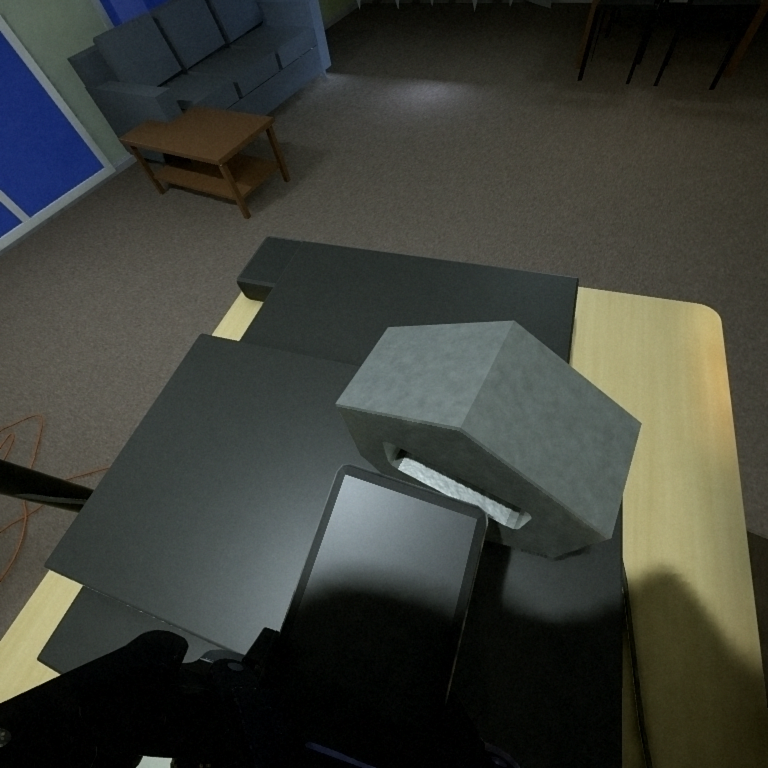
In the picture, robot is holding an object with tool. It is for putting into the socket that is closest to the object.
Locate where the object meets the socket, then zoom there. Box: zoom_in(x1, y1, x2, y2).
zoom_in(110, 308, 570, 768)
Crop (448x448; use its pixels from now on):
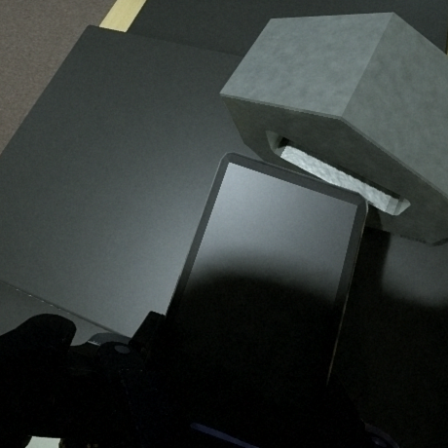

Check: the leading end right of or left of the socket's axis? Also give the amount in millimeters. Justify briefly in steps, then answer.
Leading end at (295, 172), socket at (331, 173)
Gap along the axis ≈ 7.8 mm
Pushed straight in, it lands at (303, 157)
Its miss has a component of 32.1 px left
Scale that way ≈ 2.23 px/mm
Offset = 32.1 / 2.23 = 14.4 mm
Answer: 14.4 mm left

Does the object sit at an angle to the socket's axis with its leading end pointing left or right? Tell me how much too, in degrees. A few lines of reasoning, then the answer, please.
Leading end at (295, 172)
50 mm back along its center line: (260, 290)
If it were straight, that would be at (237, 282)
The difference has a component of 24.1 px right
At about 2.51 px/mm, that's 24.1 / 2.51 = 9.6 mm
Its rear end leans asin(9.6 / 50) = 11° that way, so its leading end points left
Answer: 11° left

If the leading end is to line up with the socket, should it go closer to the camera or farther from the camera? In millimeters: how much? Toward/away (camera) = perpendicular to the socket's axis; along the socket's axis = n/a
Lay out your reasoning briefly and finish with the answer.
Leading end at (295, 172), socket at (331, 173)
Gap along the axis ≈ 7.8 mm
Pushed straight in, it lands at (303, 157)
Its miss has a component of 0.2 px farther from the camera
Scale that way ≈ 0.56 px/mm
Offset = 0.2 / 0.56 = 0.4 mm
Answer: 0.4 mm closer

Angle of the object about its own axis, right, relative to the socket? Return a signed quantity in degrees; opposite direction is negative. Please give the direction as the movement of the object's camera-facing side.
6

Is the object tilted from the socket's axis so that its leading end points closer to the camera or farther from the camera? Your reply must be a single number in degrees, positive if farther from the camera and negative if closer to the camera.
-10

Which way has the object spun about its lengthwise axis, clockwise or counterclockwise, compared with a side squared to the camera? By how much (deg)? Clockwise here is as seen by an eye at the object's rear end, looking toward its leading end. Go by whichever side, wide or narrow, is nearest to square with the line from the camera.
1° counterclockwise
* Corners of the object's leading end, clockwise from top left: (225, 148), (369, 195), (357, 194), (237, 154)
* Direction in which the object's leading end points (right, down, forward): [0.31, -0.91, 0.27]
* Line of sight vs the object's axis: 88°
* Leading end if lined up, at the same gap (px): (323, 188)
